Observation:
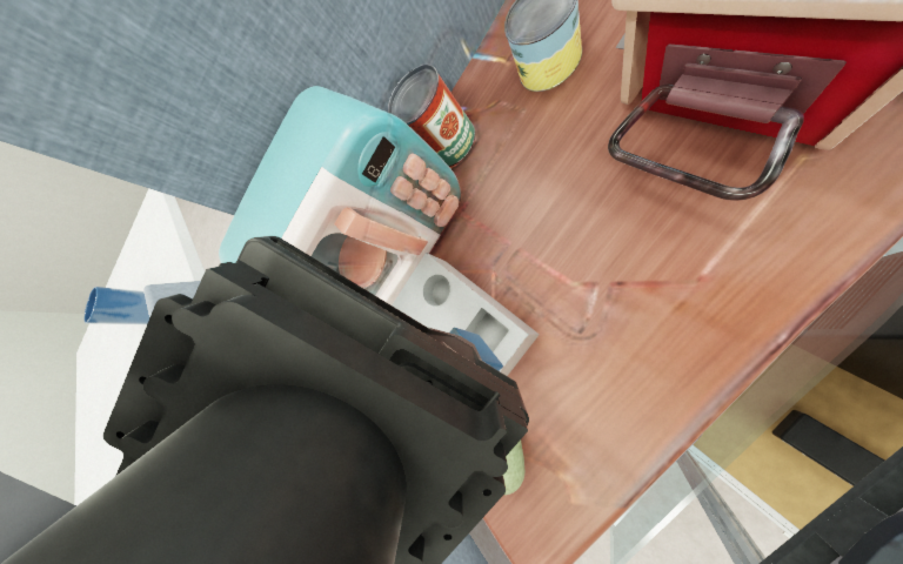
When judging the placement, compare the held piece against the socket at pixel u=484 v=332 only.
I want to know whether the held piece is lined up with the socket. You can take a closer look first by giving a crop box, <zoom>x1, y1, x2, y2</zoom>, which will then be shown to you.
<zoom>370, 280, 580, 490</zoom>
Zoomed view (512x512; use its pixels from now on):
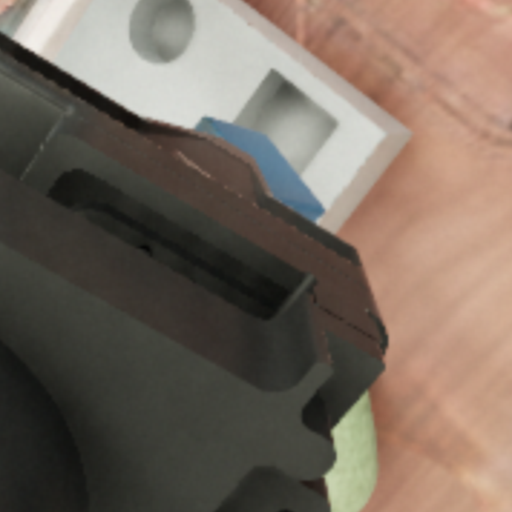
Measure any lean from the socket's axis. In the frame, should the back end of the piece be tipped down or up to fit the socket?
down
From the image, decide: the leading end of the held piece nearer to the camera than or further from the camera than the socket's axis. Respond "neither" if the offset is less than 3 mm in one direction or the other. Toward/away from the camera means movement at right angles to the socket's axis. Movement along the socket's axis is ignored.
Nearer
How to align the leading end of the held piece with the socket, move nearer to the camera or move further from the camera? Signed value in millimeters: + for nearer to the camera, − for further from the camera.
-6.5
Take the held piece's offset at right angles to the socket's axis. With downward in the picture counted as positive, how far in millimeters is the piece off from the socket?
+23.5 mm
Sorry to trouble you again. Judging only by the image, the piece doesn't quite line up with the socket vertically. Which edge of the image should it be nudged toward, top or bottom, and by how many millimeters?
Top, 23.5 mm
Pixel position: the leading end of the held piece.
(261, 206)
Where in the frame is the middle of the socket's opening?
(279, 129)
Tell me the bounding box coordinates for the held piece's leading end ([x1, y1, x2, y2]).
[203, 132, 329, 287]
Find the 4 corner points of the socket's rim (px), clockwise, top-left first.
(272, 66), (340, 122), (286, 194), (223, 135)
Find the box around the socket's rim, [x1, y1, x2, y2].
[223, 66, 340, 194]
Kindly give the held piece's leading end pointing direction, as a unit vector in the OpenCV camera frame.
[0.62, 0.31, 0.72]
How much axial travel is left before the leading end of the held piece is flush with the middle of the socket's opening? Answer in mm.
Hard to tell at this size: about 18 to 43 mm. A closer look would settle it.
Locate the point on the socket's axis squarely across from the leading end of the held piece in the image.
(232, 128)
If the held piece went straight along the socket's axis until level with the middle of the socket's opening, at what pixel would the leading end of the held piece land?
(305, 196)
